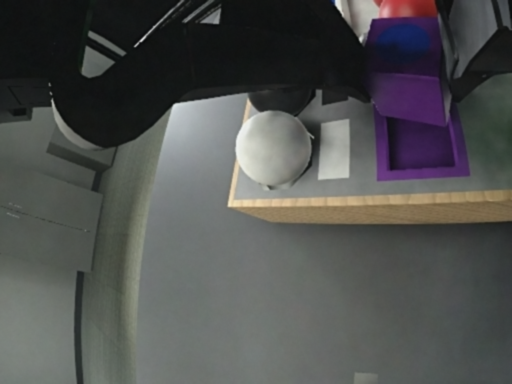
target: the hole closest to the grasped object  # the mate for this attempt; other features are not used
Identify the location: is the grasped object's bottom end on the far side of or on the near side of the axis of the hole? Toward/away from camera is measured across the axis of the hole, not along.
Far side

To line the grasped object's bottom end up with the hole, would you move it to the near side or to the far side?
Near side

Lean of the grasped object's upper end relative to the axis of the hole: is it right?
No

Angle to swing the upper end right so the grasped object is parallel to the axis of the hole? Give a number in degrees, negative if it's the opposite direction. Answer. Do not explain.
5

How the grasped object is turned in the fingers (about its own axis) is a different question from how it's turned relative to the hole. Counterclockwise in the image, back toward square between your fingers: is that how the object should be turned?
Yes

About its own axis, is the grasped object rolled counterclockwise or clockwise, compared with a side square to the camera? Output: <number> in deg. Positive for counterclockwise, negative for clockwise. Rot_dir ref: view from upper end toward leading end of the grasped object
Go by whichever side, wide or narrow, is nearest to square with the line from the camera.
-23

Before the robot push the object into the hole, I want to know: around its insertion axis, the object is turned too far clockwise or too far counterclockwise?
Too far clockwise

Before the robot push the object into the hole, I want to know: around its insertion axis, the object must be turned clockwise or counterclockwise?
Counterclockwise

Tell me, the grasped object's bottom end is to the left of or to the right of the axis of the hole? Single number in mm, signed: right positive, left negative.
1.8

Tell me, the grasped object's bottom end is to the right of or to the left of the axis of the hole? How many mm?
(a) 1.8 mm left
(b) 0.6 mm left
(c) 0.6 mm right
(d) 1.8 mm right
d

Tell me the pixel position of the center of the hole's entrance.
[419, 134]

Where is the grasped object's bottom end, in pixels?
[418, 91]

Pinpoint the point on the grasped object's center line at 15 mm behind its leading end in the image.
[408, 60]

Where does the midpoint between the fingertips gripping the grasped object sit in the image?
[412, 58]

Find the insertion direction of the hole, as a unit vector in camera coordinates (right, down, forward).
[0.60, 0.28, 0.75]

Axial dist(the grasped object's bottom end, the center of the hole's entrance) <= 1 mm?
No

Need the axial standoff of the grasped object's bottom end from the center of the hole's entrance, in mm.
11.7

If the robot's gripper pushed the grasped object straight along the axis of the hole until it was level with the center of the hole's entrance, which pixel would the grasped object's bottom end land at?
[421, 112]

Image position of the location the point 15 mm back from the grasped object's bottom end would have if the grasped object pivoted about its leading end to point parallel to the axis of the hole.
[412, 58]
